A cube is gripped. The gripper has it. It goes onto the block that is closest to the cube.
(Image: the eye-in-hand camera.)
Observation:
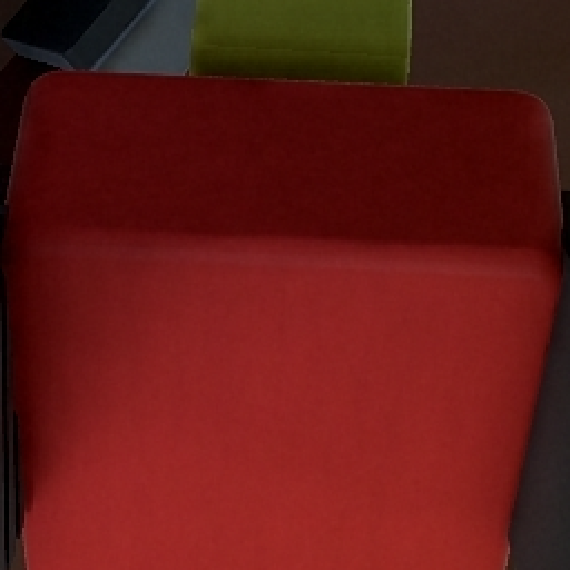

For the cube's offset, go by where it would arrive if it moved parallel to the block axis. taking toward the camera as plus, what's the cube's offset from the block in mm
+2.5 mm
